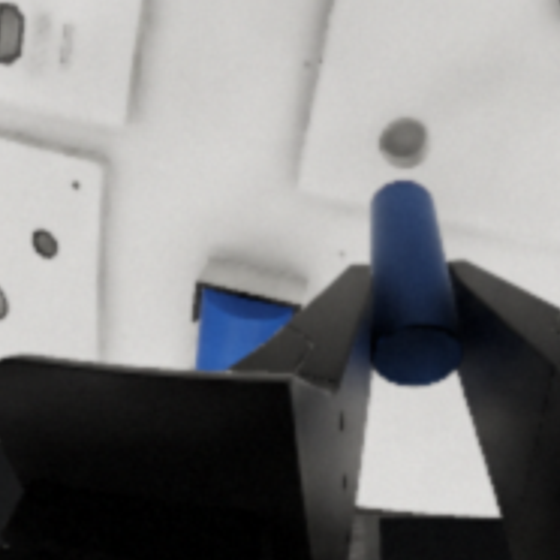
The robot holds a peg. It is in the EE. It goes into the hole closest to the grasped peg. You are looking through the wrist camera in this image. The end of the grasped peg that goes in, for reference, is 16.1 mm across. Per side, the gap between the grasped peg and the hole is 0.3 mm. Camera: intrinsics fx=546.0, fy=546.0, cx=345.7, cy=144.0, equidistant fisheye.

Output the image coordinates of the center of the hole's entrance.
[405, 143]
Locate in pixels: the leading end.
[402, 207]
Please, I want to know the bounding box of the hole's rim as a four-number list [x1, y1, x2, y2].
[379, 117, 431, 168]
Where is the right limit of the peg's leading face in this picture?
[434, 208]
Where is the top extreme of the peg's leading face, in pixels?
[403, 179]
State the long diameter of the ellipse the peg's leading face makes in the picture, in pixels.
65
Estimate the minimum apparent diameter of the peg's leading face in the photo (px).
55
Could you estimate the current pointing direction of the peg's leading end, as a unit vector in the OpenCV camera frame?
[0.03, -0.42, 0.91]
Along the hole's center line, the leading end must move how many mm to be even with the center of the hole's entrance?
Unclear when looking along the axis: roughly 39 to 58 mm. A look from the side would settle it.
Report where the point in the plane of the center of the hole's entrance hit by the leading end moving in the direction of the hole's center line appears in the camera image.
[391, 159]
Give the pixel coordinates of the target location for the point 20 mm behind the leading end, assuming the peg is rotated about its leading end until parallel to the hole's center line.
[409, 240]
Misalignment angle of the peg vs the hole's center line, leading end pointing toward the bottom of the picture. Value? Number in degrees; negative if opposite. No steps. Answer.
-10.9
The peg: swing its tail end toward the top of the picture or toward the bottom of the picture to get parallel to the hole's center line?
up
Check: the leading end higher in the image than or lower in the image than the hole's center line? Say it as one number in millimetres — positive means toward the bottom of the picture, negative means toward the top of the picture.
5.2
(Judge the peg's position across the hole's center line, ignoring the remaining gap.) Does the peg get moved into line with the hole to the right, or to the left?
right
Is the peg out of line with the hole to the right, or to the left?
left
